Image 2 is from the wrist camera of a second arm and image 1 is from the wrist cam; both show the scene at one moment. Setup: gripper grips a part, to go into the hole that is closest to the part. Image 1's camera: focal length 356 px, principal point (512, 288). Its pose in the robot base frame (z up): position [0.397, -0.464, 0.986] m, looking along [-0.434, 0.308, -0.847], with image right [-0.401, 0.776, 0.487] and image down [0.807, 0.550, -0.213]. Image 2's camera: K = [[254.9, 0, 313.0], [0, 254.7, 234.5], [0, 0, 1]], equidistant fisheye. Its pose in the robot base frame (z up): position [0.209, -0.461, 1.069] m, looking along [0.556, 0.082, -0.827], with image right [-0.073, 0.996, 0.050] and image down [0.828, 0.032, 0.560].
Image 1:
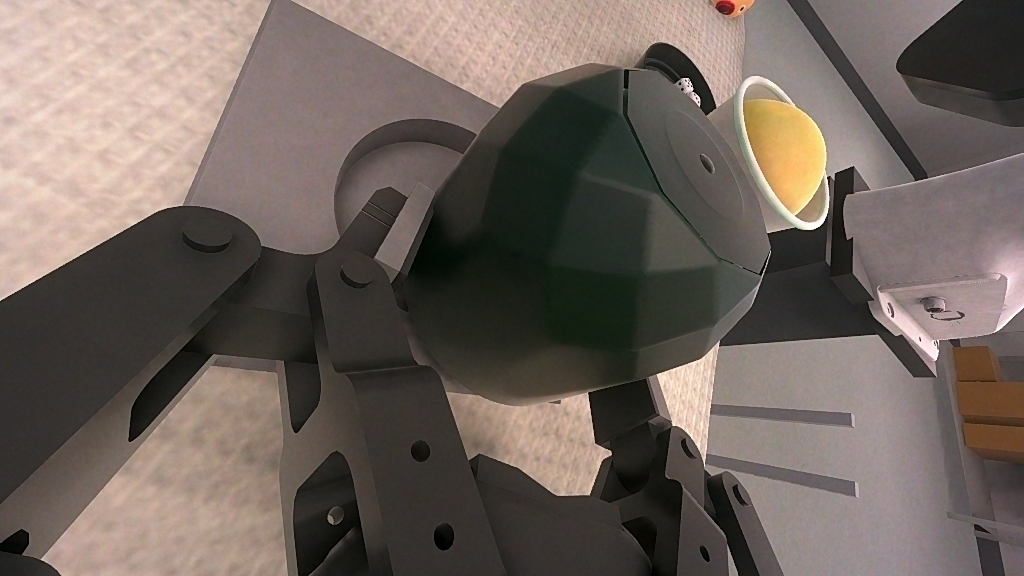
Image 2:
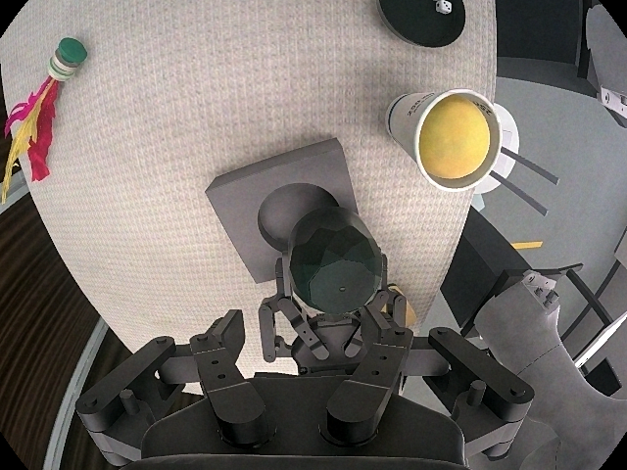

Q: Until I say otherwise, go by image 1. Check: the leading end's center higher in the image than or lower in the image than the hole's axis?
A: Lower
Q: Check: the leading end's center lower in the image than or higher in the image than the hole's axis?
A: Lower
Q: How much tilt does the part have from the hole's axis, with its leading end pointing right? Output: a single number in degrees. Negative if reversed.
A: -4.7
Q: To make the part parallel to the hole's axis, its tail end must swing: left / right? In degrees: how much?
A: Left, 4.7 deg
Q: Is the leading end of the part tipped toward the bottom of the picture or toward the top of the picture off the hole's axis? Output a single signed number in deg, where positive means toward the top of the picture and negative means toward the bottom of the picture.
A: -9.6
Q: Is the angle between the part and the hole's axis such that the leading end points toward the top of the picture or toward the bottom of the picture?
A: Down
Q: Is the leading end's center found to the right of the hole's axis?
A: Yes
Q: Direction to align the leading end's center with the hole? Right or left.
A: Left
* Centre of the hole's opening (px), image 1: (453, 216)
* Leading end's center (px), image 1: (514, 287)
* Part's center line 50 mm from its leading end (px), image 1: (636, 207)
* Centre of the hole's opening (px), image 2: (300, 222)
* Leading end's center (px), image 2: (330, 246)
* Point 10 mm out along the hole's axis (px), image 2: (300, 228)
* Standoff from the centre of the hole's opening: 0.0138 m
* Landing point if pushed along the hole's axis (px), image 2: (328, 237)
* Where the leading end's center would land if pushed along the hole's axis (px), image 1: (496, 295)
